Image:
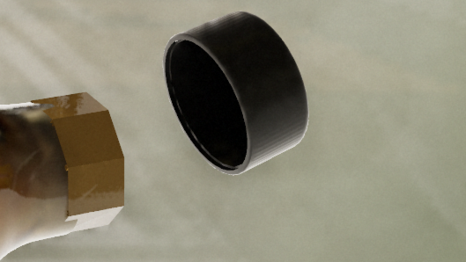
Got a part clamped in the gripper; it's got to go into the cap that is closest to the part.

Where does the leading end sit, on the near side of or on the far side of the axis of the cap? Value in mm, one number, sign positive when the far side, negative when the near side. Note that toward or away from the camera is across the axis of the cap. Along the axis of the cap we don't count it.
-0.4

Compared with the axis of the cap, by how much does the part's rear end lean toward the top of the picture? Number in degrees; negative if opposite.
14

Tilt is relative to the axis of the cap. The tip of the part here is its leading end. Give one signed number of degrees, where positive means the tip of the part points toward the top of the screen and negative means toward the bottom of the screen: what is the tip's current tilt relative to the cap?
-14
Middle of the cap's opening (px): [206, 106]
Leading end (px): [98, 158]
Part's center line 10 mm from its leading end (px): [50, 166]
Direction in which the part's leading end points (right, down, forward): [0.83, -0.17, 0.53]
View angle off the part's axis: 67°
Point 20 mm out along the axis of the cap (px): [121, 144]
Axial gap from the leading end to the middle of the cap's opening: 25.9 mm
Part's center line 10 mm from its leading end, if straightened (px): [53, 178]
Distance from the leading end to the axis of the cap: 0.8 mm
